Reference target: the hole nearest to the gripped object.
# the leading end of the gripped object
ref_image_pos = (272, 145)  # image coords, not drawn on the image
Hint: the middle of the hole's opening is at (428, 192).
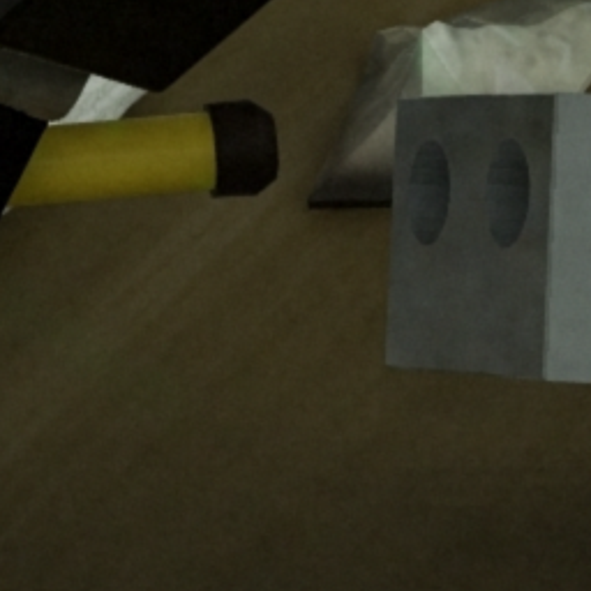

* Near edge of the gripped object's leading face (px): (279, 147)
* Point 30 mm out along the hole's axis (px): (233, 182)
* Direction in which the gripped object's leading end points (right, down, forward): [0.98, -0.08, 0.19]
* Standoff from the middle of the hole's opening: 22.8 mm
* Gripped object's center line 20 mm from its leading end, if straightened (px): (140, 138)
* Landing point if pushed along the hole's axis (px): (419, 153)
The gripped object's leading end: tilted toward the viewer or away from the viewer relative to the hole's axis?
Toward
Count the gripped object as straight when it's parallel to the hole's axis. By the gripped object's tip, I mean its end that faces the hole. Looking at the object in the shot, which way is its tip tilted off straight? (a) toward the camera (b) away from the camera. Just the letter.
a
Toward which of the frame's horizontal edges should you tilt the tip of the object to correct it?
Toward the bottom edge
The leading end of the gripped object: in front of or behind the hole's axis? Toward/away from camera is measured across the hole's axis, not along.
Behind
